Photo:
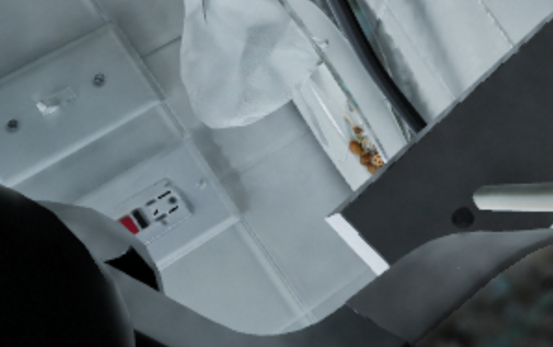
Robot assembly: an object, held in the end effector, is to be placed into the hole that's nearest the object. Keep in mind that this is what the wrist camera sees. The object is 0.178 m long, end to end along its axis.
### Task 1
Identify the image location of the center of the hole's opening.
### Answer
(463, 218)
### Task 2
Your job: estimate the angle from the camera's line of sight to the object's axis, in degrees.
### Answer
15°
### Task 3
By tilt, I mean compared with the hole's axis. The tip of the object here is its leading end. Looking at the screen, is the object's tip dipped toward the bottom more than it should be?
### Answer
No
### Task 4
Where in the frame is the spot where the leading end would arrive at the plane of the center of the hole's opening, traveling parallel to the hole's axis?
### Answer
(449, 204)
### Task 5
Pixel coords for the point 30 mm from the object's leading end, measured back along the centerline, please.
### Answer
(532, 197)
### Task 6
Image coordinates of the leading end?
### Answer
(484, 197)
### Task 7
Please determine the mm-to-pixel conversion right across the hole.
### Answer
4.1
